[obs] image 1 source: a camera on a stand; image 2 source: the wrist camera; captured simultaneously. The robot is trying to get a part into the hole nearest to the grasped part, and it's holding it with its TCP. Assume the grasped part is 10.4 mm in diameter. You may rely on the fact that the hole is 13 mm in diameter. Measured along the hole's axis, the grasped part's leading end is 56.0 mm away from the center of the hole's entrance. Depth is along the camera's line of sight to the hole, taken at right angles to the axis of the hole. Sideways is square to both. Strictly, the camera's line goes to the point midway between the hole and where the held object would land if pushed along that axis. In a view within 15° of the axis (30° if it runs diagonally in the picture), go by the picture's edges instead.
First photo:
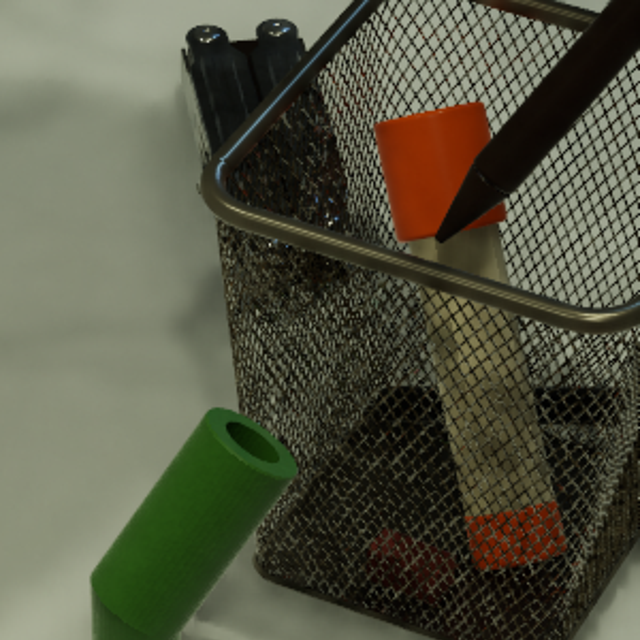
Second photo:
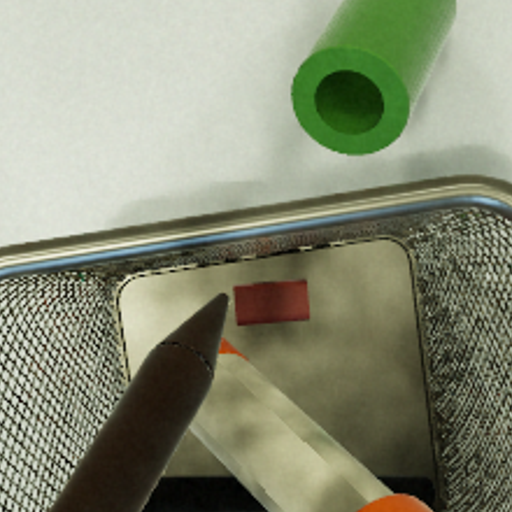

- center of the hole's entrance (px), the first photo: (252, 442)
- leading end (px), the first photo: (438, 240)
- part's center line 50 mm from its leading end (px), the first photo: (604, 49)
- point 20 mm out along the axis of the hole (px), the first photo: (307, 366)
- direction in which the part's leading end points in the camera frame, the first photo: [-0.62, 0.73, 0.31]
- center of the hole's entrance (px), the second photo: (348, 102)
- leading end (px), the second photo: (223, 297)
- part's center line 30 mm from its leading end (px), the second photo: (141, 434)
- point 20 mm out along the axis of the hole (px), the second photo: (318, 157)
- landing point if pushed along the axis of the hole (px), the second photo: (323, 123)
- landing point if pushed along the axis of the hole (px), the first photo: (280, 456)
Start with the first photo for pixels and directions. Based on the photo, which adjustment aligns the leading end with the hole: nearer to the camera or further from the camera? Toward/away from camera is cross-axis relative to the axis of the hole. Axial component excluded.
nearer
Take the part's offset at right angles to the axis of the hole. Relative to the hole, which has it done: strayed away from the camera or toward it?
away
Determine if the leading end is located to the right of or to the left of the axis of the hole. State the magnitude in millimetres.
right, 6.2 mm
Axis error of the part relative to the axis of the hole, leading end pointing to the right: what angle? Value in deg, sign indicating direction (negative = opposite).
-5
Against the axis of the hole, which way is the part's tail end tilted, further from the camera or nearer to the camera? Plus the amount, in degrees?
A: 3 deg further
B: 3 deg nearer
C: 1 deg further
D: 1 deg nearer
A
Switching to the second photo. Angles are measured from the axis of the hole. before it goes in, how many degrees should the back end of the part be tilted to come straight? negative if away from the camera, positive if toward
+6°
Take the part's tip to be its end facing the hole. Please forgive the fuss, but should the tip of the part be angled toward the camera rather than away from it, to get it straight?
No
